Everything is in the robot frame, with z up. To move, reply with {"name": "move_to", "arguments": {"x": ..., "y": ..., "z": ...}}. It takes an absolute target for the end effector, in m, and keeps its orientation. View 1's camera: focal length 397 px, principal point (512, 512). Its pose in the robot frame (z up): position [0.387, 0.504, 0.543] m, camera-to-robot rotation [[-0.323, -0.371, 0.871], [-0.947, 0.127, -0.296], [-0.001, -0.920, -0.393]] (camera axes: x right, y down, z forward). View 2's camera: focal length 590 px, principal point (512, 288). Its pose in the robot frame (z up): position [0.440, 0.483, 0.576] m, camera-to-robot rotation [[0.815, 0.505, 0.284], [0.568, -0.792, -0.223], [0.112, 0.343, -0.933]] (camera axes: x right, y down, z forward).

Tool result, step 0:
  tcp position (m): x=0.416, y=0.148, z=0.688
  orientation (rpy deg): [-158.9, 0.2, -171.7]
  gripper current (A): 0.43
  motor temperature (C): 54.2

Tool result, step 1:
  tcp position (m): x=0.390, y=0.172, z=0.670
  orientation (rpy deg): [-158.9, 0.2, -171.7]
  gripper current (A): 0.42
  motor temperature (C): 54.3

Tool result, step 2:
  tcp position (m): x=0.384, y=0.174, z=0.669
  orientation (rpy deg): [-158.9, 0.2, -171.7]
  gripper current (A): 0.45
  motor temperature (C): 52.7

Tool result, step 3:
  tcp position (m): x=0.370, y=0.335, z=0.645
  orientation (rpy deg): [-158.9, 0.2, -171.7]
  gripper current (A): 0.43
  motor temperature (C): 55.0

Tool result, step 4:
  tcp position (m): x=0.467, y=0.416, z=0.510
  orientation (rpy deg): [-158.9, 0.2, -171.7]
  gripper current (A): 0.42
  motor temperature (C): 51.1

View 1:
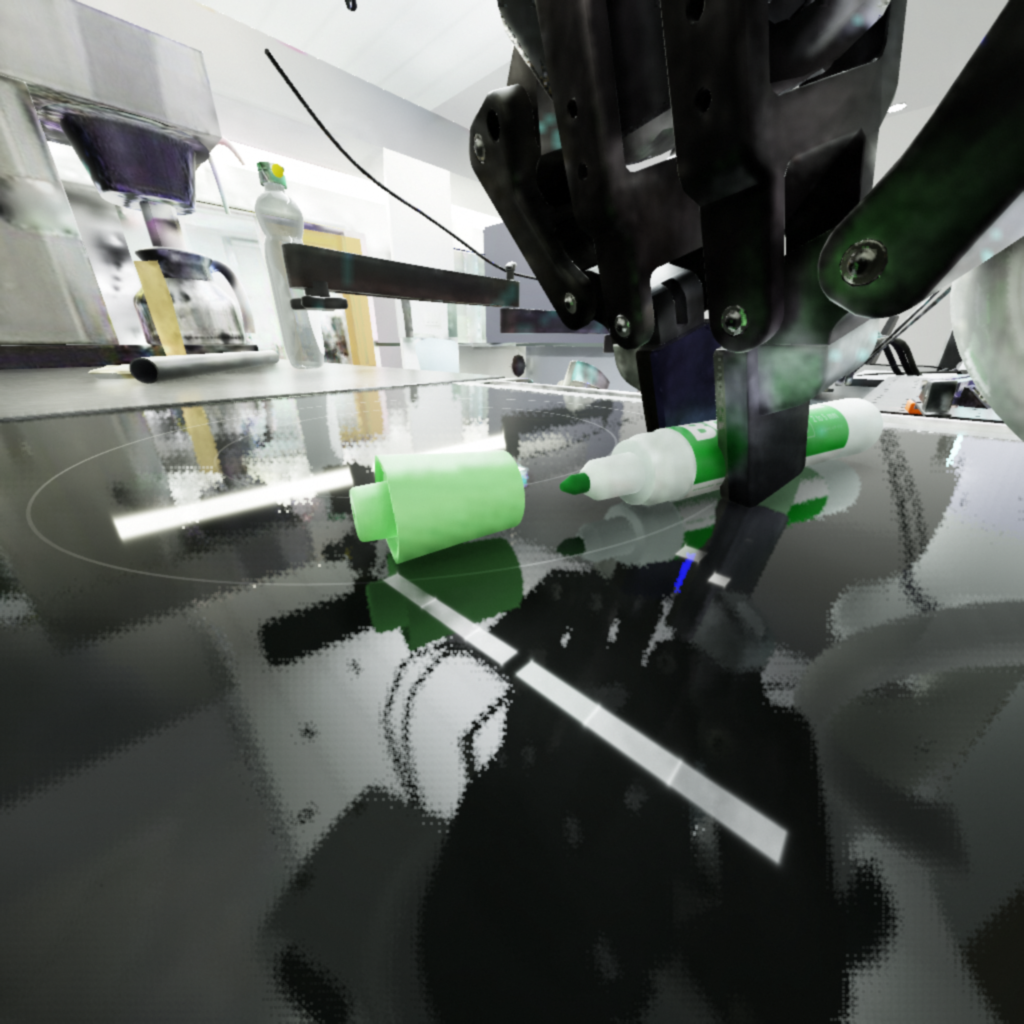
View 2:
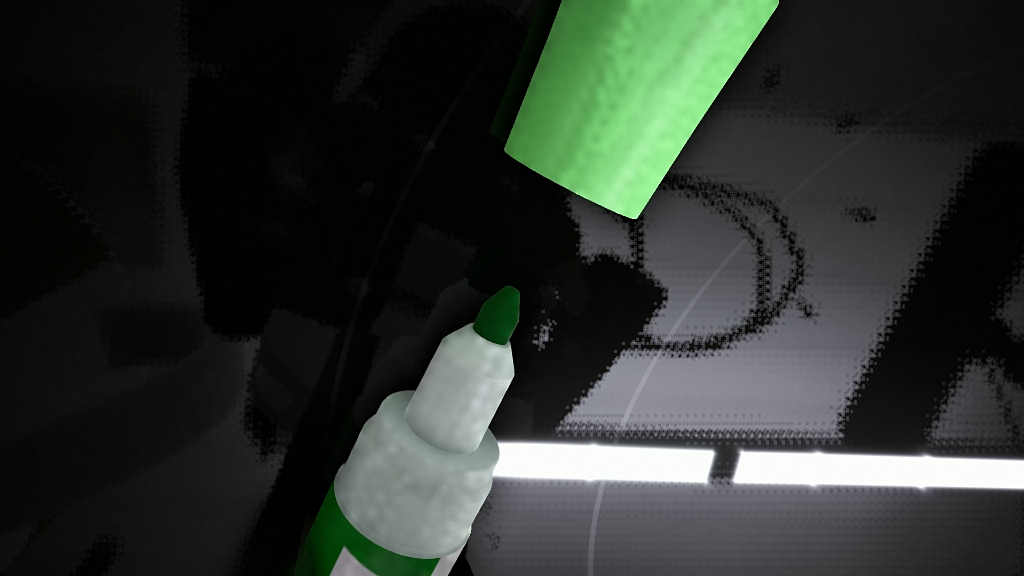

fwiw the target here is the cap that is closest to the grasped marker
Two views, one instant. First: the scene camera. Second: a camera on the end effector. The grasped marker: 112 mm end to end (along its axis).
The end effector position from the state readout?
x=0.467, y=0.416, z=0.510

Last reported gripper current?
0.42 A

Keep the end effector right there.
{"name": "move_to", "arguments": {"x": 0.467, "y": 0.416, "z": 0.510}}

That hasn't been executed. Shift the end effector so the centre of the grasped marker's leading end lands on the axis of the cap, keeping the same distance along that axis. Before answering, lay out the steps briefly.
Now at x=0.467, y=0.416, z=0.510
Move by x=0.000, y=0.000, z=0.002
x: 0.467 + 0.000 = 0.467
y: 0.416 + 0.000 = 0.416
z: 0.510 + 0.002 = 0.512
Final answer: {"name": "move_to", "arguments": {"x": 0.467, "y": 0.416, "z": 0.512}}
